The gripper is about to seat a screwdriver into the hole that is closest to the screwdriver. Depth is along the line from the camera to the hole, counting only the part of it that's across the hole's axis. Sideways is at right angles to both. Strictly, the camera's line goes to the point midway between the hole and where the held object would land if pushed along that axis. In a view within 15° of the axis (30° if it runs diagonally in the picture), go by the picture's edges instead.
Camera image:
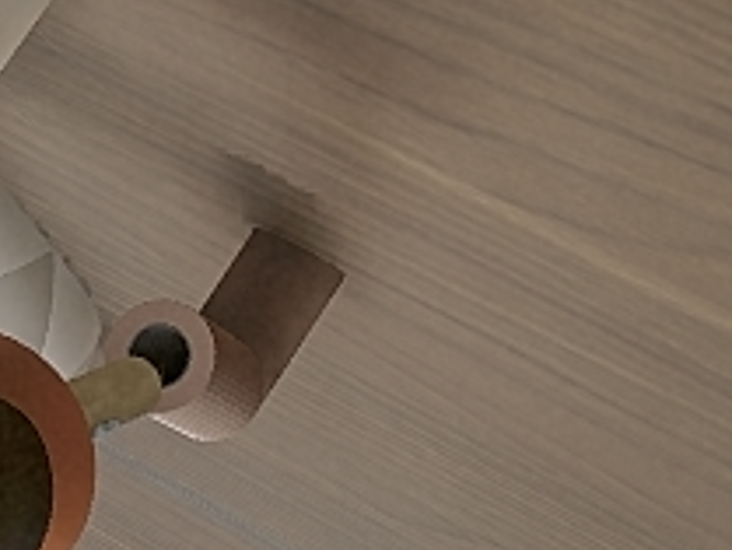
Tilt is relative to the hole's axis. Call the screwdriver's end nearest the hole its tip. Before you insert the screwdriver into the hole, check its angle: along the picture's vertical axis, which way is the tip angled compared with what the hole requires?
Up
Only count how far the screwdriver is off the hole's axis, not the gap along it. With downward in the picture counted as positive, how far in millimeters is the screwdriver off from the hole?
+5.5 mm
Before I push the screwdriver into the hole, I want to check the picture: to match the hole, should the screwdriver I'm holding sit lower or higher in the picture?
higher
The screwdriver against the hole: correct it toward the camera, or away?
away
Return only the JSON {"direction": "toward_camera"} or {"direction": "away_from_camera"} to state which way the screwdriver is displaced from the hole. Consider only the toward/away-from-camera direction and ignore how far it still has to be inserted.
{"direction": "toward_camera"}
